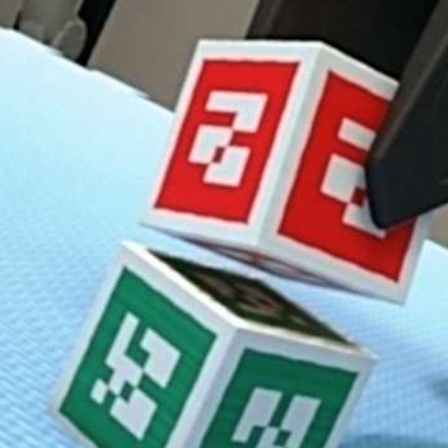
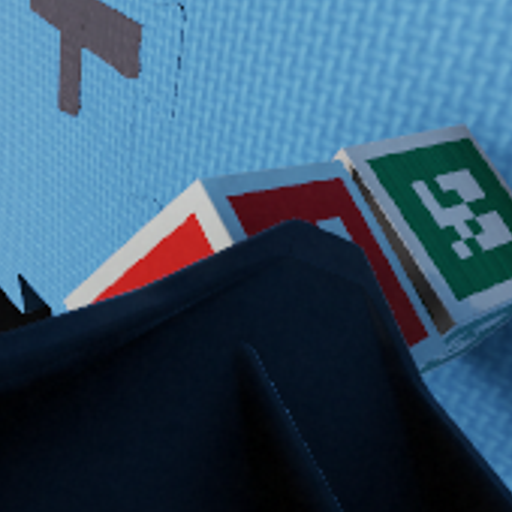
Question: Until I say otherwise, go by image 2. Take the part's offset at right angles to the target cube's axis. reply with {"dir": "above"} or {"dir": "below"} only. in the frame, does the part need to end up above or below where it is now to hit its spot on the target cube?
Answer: {"dir": "above"}

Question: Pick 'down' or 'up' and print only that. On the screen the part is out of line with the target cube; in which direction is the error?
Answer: down

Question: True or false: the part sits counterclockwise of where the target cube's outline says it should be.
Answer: False.

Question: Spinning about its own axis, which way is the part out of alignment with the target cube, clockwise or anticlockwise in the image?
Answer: It's out clockwise.

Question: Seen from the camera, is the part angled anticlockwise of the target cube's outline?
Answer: No

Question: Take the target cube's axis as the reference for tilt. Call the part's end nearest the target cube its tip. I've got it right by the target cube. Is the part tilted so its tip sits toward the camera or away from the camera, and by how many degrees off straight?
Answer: Tip away from the camera, 15°
